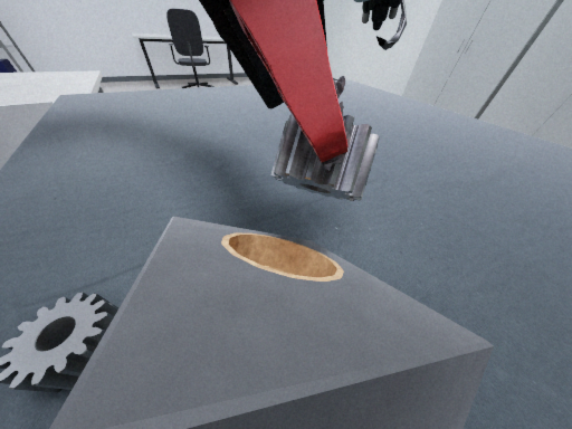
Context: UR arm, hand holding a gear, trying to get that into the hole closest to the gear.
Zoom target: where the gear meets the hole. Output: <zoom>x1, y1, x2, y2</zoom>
<zoom>210, 120, 420, 330</zoom>
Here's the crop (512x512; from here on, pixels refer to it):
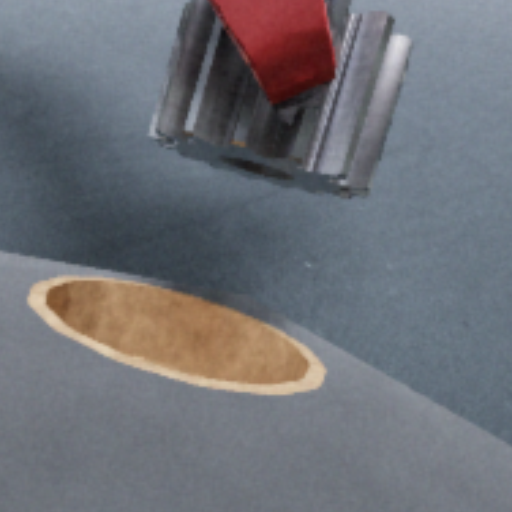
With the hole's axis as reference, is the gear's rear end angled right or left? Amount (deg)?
Right, 1°
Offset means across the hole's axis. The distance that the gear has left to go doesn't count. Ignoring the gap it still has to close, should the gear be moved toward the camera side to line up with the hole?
Yes
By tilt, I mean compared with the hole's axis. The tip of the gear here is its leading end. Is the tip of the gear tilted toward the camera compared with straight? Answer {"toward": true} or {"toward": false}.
{"toward": true}
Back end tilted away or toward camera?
away
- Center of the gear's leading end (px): x=255, y=168
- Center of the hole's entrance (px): x=178, y=322
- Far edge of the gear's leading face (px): x=249, y=178
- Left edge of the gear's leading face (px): x=149, y=139
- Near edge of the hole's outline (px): x=159, y=366
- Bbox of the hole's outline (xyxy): [45, 280, 309, 384]
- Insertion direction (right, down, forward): [-0.26, 0.96, 0.07]
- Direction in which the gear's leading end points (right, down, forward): [-0.28, 0.96, 0.04]
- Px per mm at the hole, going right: 6.0
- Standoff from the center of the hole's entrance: 29.2 mm
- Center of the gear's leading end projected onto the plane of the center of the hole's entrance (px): x=214, y=313
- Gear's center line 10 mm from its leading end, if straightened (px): x=269, y=117
